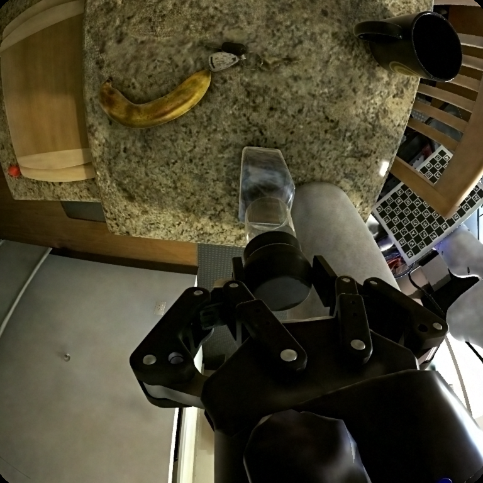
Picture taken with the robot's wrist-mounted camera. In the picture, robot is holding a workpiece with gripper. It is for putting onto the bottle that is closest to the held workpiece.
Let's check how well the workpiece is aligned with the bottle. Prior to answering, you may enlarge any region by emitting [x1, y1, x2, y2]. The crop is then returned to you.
[210, 200, 340, 330]
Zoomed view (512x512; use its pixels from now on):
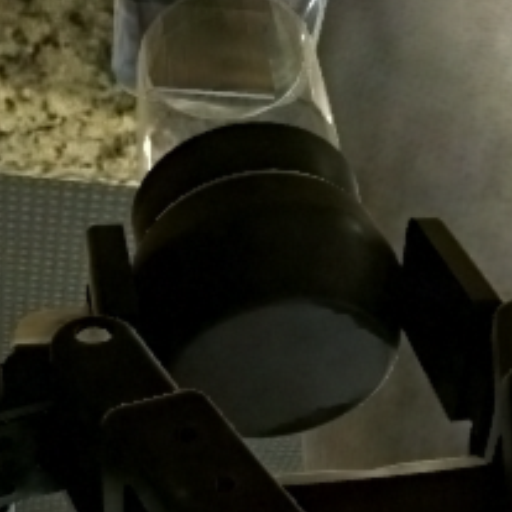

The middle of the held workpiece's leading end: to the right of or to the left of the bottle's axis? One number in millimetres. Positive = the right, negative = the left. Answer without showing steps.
0

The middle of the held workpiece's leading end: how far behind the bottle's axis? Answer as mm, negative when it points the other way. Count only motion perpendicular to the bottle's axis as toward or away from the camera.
+2

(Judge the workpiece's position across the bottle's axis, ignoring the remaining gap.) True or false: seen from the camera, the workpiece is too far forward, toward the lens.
False

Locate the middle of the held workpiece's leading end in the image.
[245, 212]

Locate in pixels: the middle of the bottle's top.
[239, 169]

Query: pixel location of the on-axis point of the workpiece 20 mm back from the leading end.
[260, 283]

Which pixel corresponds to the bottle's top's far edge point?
[248, 238]

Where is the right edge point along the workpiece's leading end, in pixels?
[357, 194]

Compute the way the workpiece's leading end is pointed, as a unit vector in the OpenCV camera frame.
[-0.04, -0.63, 0.77]

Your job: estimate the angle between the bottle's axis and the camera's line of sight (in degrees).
42

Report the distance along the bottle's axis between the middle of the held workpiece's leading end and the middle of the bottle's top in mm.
11 mm

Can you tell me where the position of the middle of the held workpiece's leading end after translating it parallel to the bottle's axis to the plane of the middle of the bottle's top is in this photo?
[241, 176]

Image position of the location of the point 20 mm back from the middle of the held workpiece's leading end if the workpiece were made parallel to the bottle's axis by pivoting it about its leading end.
[253, 285]
